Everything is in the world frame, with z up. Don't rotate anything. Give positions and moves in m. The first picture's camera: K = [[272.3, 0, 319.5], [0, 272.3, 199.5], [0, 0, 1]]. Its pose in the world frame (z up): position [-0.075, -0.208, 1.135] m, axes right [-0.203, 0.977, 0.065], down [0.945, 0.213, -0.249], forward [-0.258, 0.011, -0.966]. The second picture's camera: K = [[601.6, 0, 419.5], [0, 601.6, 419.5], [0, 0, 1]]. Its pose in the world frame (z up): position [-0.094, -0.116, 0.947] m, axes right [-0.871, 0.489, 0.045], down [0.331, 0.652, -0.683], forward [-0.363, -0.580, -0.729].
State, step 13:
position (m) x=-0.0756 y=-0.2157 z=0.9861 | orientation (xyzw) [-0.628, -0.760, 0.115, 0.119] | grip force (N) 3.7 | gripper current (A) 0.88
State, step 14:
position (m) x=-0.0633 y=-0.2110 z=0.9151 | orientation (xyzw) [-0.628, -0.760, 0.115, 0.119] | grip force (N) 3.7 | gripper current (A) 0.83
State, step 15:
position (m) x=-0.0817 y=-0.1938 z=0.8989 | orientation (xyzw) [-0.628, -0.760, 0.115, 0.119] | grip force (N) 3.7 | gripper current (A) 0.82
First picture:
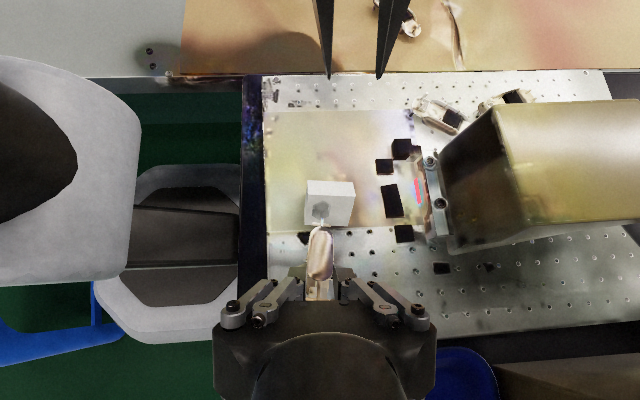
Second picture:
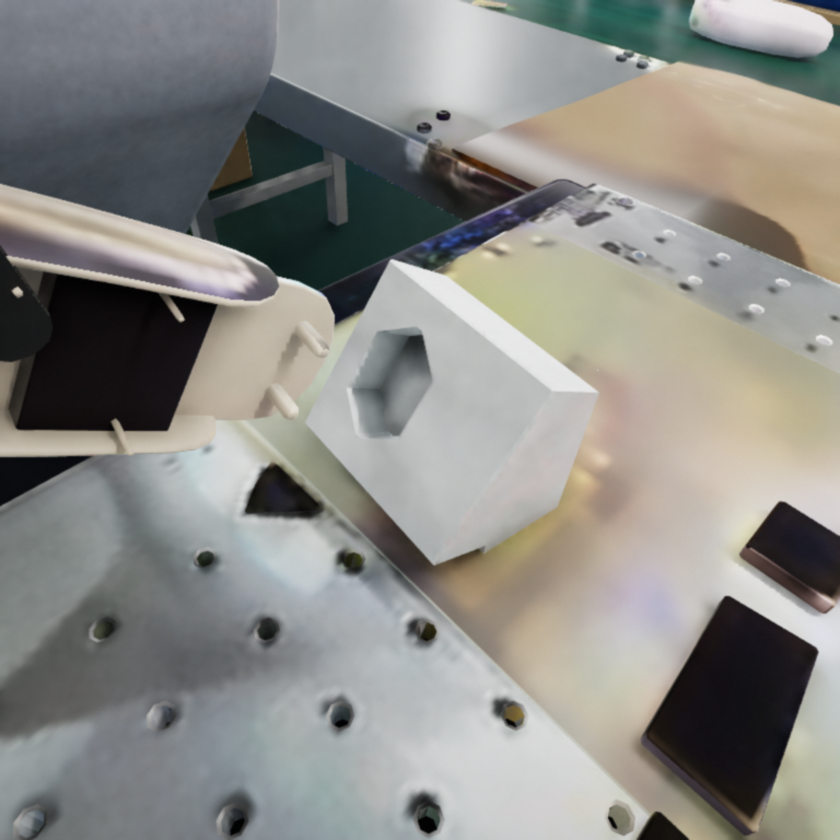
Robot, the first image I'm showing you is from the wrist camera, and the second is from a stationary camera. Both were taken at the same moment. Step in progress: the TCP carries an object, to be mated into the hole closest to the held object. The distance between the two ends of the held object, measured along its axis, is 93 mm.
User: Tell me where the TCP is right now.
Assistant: x=-0.0817 y=-0.1938 z=0.8989
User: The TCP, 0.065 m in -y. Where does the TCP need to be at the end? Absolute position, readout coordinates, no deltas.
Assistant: x=-0.0817 y=-0.2588 z=0.8989
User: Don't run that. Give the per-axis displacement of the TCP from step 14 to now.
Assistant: x=-0.0184 y=0.0172 z=-0.0162
